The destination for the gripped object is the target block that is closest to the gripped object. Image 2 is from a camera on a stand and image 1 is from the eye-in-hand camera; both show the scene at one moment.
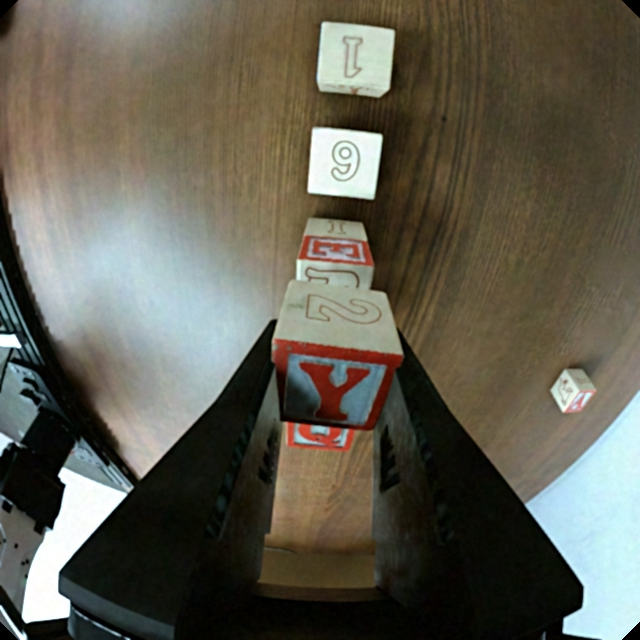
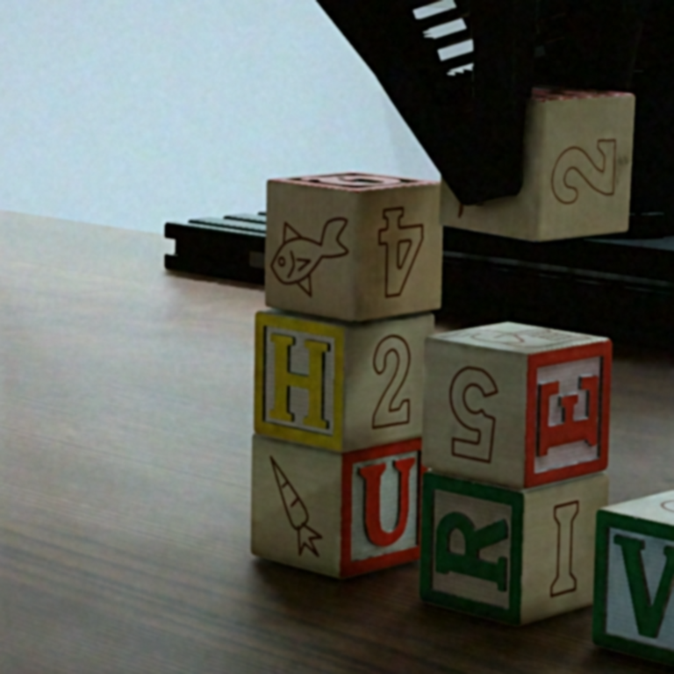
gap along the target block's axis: 24.1 mm

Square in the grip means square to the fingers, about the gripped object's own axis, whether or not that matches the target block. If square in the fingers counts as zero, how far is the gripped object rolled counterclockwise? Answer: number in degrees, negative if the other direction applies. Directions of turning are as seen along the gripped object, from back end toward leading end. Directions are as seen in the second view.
-5
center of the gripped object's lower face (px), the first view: [331, 325]

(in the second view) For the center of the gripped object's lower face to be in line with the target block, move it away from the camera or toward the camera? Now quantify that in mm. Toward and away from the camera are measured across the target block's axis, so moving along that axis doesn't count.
1.8 mm away

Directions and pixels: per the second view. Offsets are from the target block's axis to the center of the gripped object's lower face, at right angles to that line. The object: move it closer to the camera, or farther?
Farther
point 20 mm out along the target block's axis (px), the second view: [520, 246]
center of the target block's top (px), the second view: [518, 336]
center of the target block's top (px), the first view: [332, 296]
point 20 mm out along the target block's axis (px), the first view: [331, 325]

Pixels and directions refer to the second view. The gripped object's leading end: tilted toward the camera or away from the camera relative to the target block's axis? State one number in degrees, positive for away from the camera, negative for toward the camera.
1
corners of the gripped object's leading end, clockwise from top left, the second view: [435, 225], [530, 215], [631, 232], [536, 243]

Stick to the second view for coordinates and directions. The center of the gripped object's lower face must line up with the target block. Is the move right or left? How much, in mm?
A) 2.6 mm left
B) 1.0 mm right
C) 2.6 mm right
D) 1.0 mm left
A
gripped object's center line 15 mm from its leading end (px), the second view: [536, 159]
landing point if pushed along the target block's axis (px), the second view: [529, 338]
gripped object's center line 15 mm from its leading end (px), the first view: [331, 354]
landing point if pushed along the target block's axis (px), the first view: [332, 289]
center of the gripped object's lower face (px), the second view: [533, 228]
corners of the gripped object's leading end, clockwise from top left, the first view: [289, 277], [387, 292], [366, 364], [283, 354]
